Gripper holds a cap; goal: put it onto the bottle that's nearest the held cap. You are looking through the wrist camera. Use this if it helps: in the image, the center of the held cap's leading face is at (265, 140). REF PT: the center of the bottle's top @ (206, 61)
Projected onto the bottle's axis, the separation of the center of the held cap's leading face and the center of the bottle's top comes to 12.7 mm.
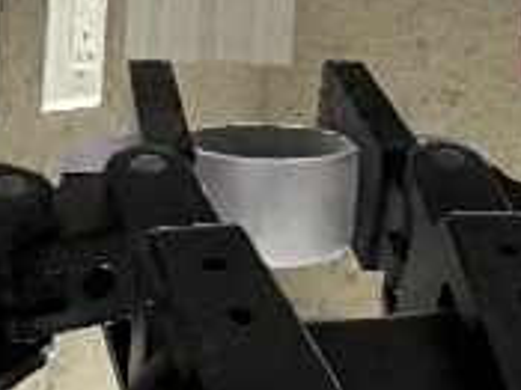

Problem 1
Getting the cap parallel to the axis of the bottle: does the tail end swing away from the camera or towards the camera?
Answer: towards
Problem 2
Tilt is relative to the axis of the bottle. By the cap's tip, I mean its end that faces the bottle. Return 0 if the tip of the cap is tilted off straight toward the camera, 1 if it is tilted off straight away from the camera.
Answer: 0
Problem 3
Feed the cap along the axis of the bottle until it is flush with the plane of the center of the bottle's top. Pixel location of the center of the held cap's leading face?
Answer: (270, 62)
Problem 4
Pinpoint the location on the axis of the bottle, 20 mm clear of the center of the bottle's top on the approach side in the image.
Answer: (197, 193)
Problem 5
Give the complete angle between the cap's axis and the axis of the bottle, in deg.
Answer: 5
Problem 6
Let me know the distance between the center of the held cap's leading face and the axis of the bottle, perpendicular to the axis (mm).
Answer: 15.5
